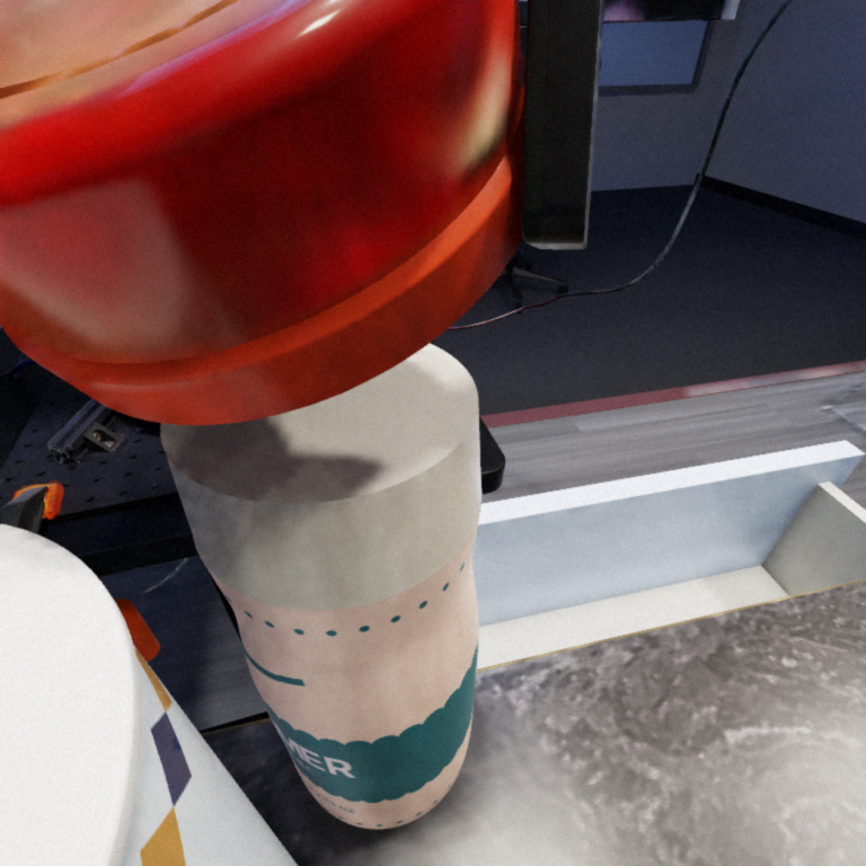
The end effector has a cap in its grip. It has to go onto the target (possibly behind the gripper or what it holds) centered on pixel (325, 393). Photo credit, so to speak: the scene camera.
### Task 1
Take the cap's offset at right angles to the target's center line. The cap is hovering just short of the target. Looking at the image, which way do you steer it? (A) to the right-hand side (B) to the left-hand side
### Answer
A

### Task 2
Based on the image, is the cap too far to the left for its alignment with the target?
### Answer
Yes

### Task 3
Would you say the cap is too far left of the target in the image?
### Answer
Yes

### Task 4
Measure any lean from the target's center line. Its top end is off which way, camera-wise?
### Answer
Toward the camera.

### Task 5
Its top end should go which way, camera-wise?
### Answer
Away from the camera.

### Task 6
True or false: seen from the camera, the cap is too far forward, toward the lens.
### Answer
True

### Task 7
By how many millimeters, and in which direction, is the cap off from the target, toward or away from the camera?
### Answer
4.4 mm toward the camera

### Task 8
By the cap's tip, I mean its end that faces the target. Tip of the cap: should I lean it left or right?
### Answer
Left.

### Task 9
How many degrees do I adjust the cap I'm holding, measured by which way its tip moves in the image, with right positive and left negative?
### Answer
-17°

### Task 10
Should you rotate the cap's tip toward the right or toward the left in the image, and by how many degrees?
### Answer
Toward the left, 17°
